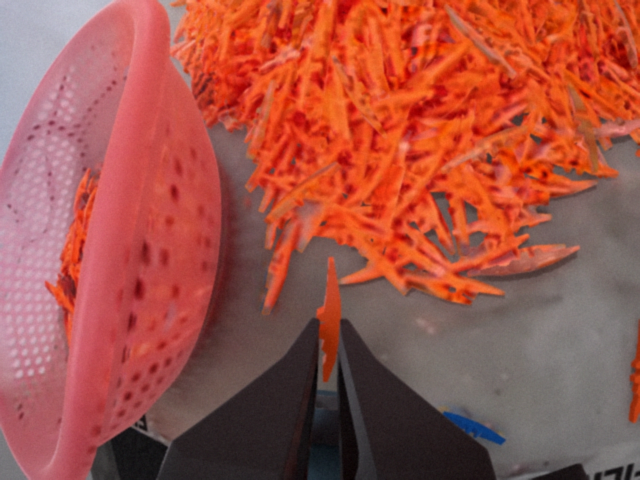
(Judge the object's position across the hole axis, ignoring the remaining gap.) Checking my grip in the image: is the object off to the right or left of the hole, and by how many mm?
Left, 3.2 mm
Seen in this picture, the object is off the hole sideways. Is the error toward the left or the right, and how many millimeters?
Toward the left, 3.2 mm
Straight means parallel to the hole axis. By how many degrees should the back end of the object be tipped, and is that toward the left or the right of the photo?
4°, toward the right.
